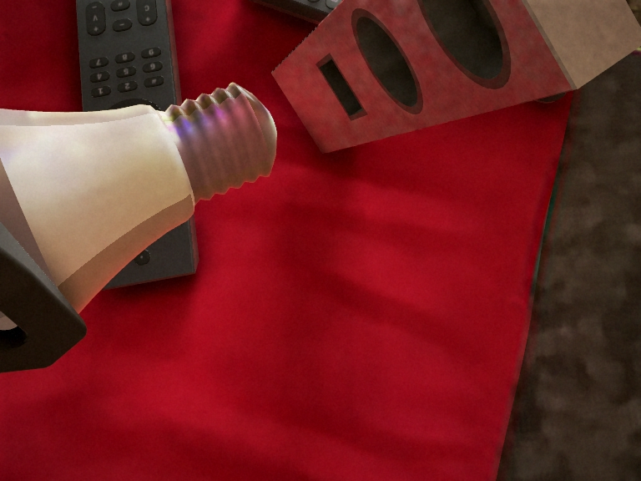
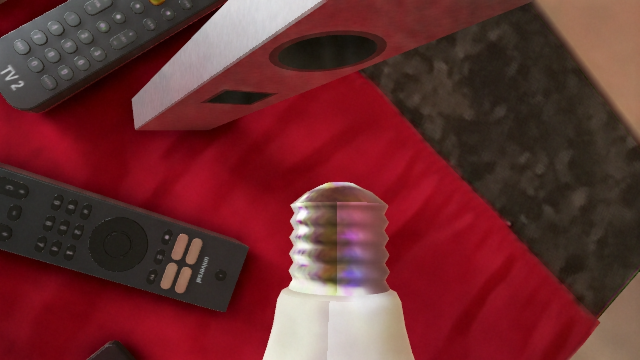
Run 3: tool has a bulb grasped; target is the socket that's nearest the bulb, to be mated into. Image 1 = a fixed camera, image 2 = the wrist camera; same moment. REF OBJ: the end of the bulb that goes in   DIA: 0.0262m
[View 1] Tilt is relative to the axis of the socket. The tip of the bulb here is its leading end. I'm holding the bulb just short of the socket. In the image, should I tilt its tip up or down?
Up
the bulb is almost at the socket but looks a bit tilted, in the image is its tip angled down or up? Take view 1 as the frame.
its tip is angled down.
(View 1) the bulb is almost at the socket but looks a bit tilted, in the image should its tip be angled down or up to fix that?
its tip should be angled up.
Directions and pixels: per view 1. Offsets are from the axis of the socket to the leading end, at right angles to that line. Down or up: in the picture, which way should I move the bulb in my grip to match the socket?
down
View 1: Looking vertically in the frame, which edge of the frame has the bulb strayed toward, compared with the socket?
The top edge
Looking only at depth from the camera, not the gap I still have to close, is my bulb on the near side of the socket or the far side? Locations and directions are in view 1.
It's on the near side.
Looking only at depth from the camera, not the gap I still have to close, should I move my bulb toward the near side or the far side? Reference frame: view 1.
Toward the far side.
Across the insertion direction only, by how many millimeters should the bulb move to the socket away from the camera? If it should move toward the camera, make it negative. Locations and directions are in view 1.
+3.5 mm
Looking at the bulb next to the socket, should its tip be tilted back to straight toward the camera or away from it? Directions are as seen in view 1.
Its tip should be tilted back toward the camera.
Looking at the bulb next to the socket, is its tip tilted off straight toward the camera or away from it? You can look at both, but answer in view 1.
Its tip is tilted off away from the camera.
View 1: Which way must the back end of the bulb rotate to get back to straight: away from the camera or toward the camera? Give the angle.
Away from the camera, 4°
